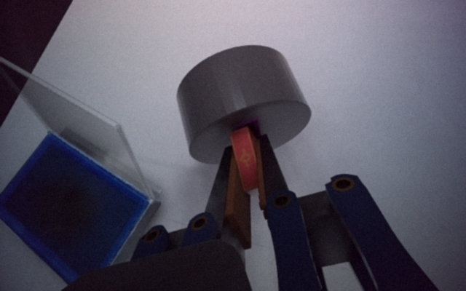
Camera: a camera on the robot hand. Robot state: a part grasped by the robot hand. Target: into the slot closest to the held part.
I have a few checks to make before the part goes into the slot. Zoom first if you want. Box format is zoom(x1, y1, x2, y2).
zoom(180, 100, 280, 200)
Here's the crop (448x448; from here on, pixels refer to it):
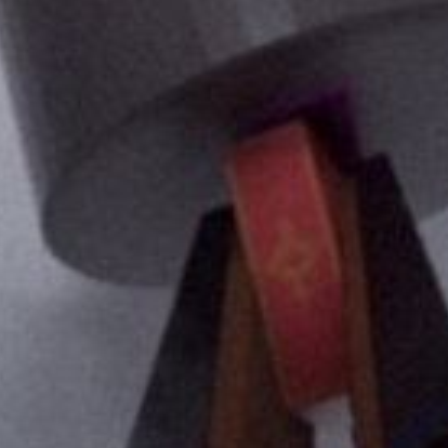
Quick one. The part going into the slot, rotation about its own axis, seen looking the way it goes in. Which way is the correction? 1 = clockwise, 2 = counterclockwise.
1
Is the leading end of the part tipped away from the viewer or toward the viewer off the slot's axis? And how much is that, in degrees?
0.9° away
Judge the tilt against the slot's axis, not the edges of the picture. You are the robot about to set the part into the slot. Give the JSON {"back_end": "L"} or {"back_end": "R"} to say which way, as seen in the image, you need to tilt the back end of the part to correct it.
{"back_end": "R"}
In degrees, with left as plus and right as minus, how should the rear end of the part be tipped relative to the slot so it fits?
-3.9°
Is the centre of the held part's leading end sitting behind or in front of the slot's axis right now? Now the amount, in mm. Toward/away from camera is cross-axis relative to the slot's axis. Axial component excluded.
4 mm in front
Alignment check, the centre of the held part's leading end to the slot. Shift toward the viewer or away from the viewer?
Away
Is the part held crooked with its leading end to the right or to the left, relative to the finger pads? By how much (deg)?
0.0°
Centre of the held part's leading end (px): (308, 191)
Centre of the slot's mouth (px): (318, 175)
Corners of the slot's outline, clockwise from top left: (250, 124), (345, 91), (370, 213), (298, 238)
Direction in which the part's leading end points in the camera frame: [-0.22, -0.90, 0.38]
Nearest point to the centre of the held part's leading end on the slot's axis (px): (326, 196)
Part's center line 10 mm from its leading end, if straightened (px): (332, 259)
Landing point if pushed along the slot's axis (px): (300, 169)
